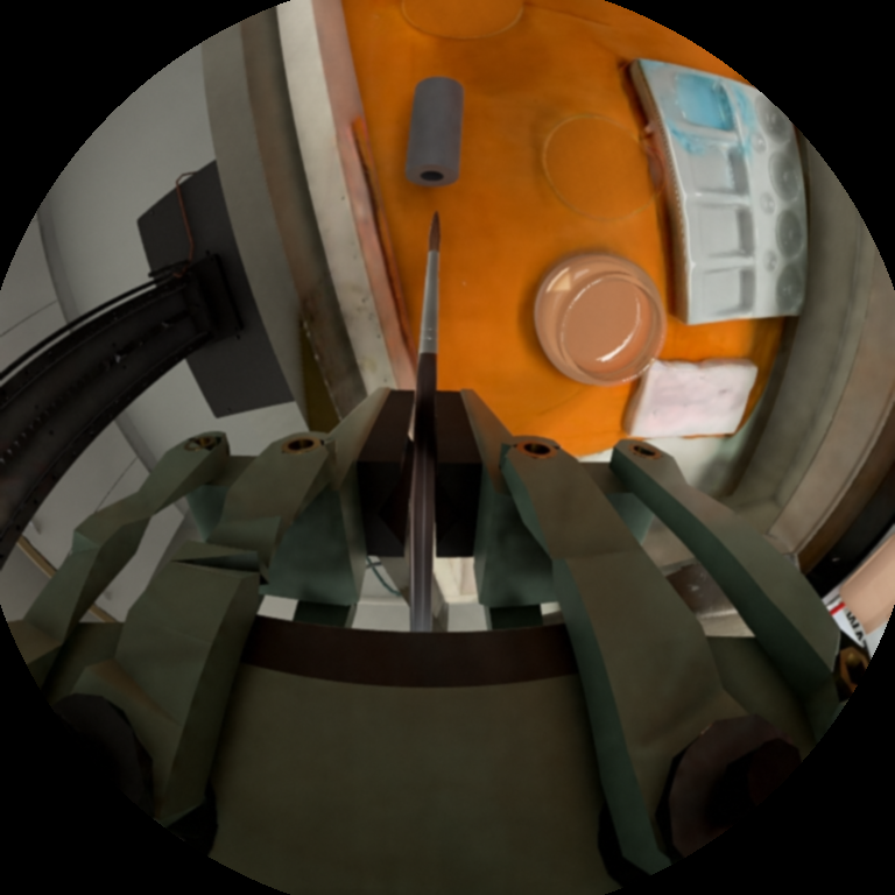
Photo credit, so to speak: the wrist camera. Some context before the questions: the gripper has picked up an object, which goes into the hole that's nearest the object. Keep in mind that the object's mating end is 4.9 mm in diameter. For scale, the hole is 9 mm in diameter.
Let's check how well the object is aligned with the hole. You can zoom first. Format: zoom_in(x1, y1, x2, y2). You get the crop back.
zoom_in(330, 140, 500, 310)
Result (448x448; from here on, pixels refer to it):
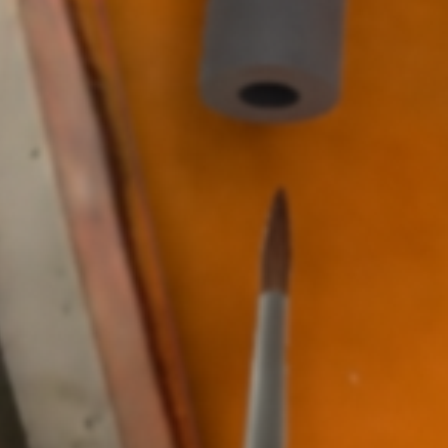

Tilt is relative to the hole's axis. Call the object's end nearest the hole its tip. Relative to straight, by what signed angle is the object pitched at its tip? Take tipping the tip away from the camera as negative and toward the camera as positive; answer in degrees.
-13.2°

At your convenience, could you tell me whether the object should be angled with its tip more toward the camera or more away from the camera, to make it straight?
Toward

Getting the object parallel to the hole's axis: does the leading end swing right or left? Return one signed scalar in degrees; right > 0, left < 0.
-0.3

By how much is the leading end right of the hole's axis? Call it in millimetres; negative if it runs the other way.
2.6

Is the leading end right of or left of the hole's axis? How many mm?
2.6 mm right

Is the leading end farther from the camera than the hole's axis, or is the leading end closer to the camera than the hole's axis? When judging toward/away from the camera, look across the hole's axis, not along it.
Closer
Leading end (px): (281, 187)
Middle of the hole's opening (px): (268, 95)
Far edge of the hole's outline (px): (268, 108)
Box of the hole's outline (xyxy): [237, 82, 300, 108]
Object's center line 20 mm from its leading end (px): (273, 307)
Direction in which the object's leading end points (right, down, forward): [0.04, -0.99, -0.11]
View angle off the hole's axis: 62.1°
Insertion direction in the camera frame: [0.05, -0.94, -0.33]
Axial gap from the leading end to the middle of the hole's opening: 17.1 mm
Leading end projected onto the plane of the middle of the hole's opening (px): (288, 85)
